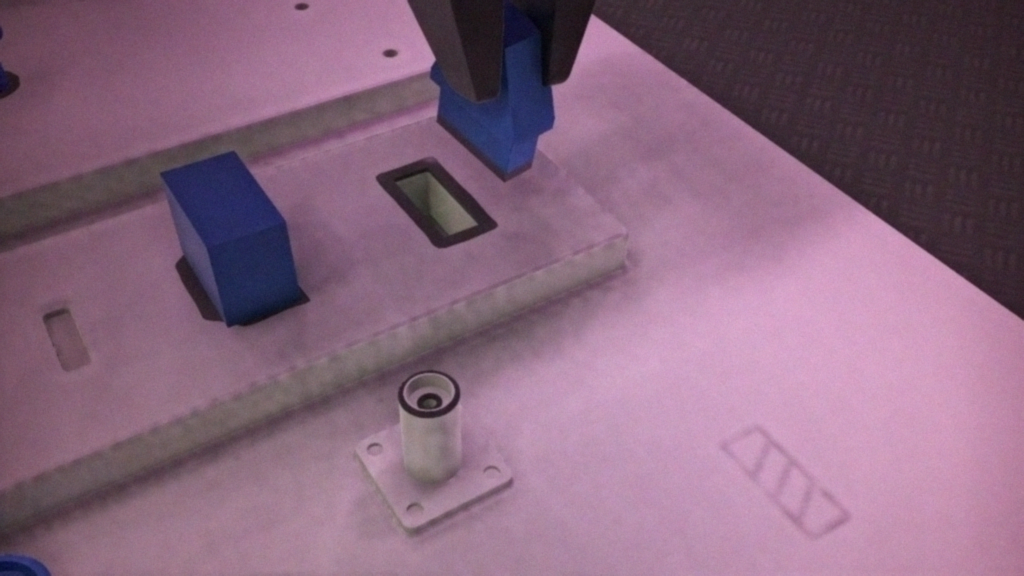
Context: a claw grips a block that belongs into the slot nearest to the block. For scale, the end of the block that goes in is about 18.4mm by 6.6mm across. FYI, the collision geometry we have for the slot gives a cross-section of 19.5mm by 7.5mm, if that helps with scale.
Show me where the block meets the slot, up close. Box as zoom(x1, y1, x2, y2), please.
zoom(240, 0, 610, 370)
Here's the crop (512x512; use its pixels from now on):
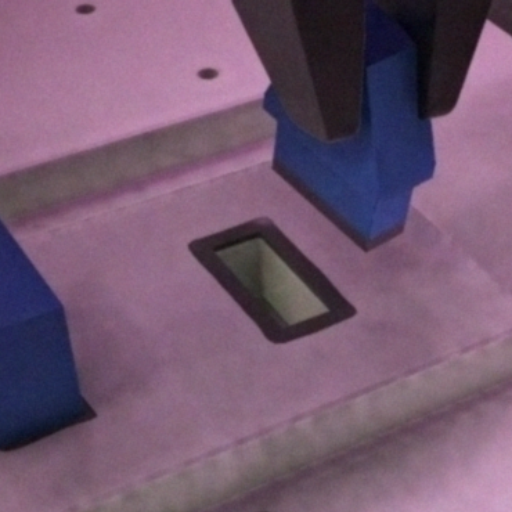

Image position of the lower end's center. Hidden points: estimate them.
[336, 200]

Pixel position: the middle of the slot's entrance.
[270, 277]

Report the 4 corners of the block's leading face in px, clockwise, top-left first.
[270, 168], [309, 150], [403, 232], [365, 253]

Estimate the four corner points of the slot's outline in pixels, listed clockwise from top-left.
[209, 247], [260, 230], [334, 309], [282, 329]

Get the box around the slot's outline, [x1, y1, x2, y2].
[209, 230, 334, 329]

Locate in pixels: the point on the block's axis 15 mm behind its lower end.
[352, 107]

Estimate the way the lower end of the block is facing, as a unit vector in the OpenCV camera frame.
[-0.15, 0.63, 0.76]

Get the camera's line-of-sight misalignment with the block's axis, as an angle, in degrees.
48

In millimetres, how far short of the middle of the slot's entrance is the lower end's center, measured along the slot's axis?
8 mm

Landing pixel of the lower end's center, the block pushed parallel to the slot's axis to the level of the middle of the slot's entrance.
[336, 251]

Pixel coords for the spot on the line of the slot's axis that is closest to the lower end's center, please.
[268, 225]

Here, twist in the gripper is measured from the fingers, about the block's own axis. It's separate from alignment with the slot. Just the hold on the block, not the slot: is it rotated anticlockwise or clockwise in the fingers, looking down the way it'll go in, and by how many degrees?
Anticlockwise, 14°

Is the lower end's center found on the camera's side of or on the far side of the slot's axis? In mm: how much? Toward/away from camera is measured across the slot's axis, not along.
5 mm to the far side

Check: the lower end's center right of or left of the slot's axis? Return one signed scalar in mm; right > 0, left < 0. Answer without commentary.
+9

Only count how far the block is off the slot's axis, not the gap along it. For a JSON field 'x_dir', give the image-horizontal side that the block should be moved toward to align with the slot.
left

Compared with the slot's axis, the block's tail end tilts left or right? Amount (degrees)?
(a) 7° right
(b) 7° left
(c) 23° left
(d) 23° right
a

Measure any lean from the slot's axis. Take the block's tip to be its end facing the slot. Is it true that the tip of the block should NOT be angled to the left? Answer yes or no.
yes

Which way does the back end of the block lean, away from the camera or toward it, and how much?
Toward the camera, 8 degrees.

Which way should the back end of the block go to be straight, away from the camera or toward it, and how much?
Away from the camera, 8 degrees.

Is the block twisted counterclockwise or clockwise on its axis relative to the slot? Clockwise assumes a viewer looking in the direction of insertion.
Counterclockwise

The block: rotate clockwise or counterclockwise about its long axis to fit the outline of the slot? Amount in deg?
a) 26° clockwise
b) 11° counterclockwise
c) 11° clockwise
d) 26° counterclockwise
c
